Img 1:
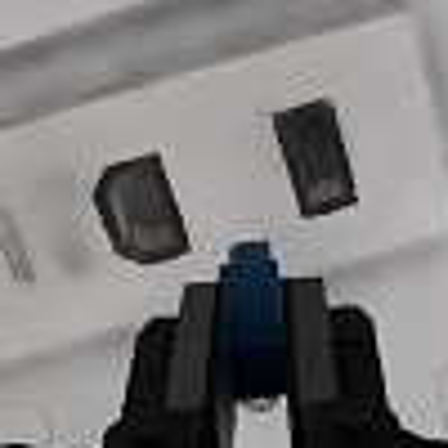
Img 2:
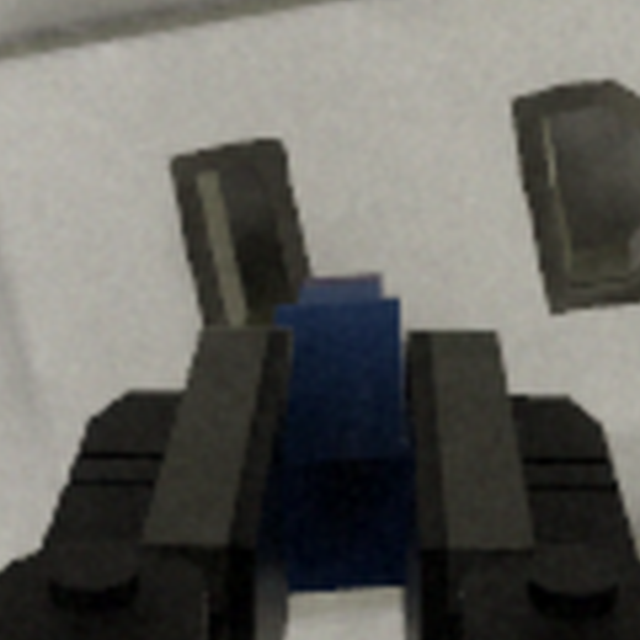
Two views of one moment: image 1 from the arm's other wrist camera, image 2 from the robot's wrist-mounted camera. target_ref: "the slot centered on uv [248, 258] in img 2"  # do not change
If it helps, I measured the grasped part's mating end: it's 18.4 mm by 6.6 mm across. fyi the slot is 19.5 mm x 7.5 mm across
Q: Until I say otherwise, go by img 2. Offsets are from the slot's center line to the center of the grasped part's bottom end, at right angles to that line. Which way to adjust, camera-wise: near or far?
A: Far.
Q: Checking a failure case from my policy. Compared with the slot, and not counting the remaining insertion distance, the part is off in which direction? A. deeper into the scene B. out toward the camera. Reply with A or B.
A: B
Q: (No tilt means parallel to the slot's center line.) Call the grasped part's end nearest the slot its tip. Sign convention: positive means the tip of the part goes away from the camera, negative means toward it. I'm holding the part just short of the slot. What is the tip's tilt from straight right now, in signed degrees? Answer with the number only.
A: 2
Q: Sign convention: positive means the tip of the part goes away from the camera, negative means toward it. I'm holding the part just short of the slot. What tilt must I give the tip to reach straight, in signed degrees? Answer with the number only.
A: -2
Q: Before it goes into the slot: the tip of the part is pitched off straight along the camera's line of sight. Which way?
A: Away from the lens
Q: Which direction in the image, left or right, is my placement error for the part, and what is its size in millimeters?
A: Right, 12.6 mm
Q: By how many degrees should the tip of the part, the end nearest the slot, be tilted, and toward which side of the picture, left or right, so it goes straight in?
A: 4° to the right
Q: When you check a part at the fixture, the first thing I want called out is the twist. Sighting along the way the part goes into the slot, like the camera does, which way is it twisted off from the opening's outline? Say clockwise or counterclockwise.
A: clockwise
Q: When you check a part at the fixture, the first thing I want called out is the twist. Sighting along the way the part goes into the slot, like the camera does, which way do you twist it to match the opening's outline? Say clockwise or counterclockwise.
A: counterclockwise
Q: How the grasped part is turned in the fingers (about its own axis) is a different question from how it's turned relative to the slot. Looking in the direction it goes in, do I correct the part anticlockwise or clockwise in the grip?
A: clockwise
